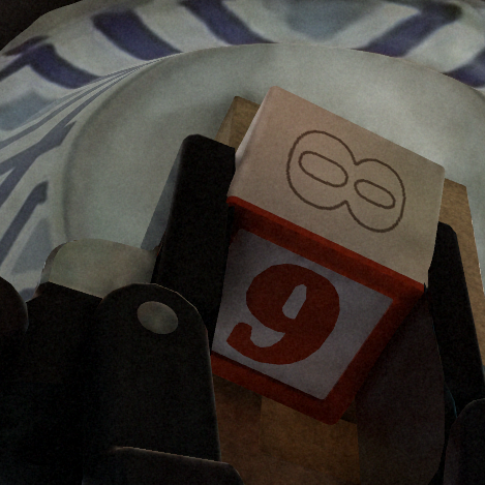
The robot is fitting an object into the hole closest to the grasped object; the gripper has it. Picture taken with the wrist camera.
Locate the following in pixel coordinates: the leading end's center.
[263, 318]
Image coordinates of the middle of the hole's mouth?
[355, 405]
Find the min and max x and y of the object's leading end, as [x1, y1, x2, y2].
[148, 219, 362, 428]
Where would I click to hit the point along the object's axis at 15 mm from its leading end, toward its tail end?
[304, 250]
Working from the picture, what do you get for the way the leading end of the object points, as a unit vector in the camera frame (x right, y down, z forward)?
[-0.42, 0.70, 0.58]
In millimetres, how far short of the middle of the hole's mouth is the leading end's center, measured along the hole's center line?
4.1 mm
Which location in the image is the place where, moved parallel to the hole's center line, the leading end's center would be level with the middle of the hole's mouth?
[253, 337]
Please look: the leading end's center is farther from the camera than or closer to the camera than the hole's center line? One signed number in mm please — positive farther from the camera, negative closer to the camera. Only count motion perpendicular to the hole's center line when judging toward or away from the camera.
0.9
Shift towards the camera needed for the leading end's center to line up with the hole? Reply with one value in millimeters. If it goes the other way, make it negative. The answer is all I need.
0.9
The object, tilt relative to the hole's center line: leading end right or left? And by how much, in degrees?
1.7 degrees left
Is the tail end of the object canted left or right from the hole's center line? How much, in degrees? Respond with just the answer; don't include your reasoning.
1.7 degrees right
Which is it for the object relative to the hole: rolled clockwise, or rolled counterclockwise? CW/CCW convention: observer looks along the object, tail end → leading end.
clockwise
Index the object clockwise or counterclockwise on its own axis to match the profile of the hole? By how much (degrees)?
7.5 degrees counterclockwise
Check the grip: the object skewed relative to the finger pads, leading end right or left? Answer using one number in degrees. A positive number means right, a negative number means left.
-0.6
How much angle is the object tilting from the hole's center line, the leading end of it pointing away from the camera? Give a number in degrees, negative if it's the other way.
4.6
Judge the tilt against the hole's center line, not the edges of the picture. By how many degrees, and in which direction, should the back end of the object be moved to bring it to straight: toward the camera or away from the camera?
4.6°, away from the camera
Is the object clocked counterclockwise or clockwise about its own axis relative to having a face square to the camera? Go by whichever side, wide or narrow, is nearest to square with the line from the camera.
counterclockwise
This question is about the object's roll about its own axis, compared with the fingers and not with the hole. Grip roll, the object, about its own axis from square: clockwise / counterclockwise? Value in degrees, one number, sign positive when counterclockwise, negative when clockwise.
-8.2
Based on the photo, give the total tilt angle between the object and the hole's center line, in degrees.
4.9
